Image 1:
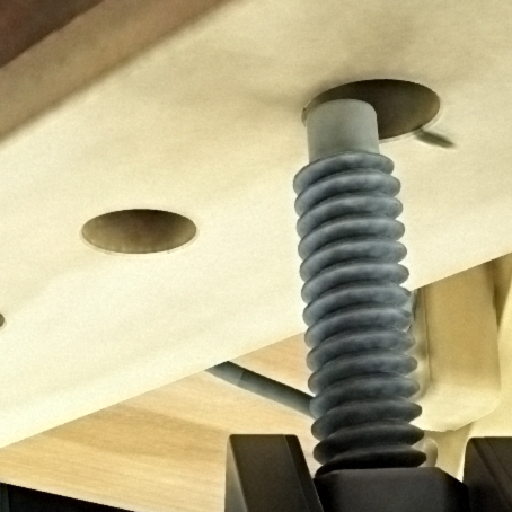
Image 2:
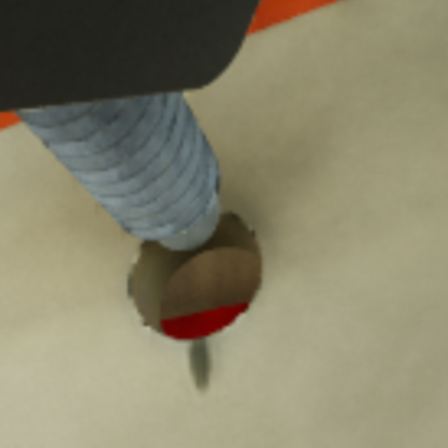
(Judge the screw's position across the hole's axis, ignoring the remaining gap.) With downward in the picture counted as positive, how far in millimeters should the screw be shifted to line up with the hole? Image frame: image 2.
+5.5 mm

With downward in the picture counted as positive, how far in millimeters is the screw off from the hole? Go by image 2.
-5.5 mm

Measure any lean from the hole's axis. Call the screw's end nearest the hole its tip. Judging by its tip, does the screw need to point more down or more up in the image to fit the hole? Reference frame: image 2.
down

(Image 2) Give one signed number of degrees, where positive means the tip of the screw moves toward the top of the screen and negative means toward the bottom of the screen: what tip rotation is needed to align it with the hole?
-2

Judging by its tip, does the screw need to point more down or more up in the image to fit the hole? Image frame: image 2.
down
